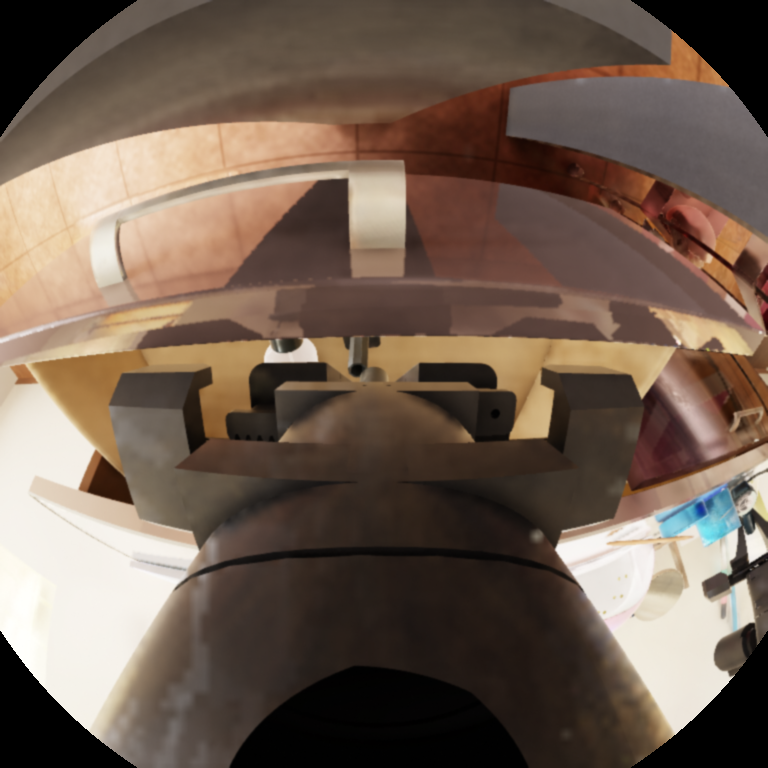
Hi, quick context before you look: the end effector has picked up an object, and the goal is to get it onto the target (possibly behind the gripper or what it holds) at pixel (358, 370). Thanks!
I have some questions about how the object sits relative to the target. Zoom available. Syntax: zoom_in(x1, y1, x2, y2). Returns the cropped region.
zoom_in(320, 340, 420, 440)
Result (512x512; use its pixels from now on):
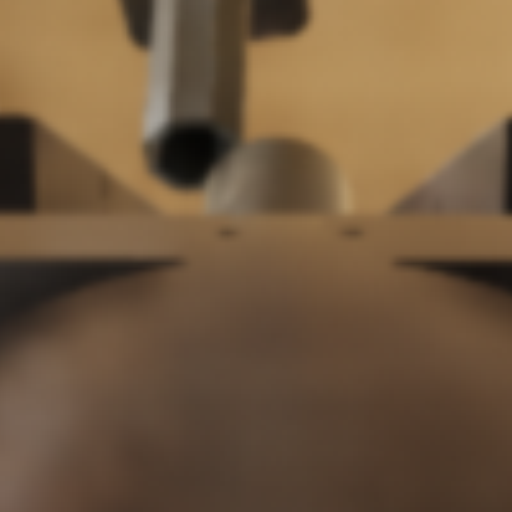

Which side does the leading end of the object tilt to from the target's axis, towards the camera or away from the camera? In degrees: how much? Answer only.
away, 12 deg

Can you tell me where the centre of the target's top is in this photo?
(194, 156)

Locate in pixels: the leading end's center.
(277, 199)

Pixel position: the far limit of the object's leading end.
(274, 258)

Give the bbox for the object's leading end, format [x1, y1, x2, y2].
[204, 137, 349, 258]

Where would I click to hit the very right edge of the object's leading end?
(349, 201)

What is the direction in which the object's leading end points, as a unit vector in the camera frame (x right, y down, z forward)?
[-0.02, -0.56, 0.83]

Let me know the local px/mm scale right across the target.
8.3

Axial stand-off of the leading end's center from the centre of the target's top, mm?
7 mm

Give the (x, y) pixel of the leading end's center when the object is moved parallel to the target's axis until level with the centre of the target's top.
(276, 156)

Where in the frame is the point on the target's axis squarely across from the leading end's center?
(192, 198)
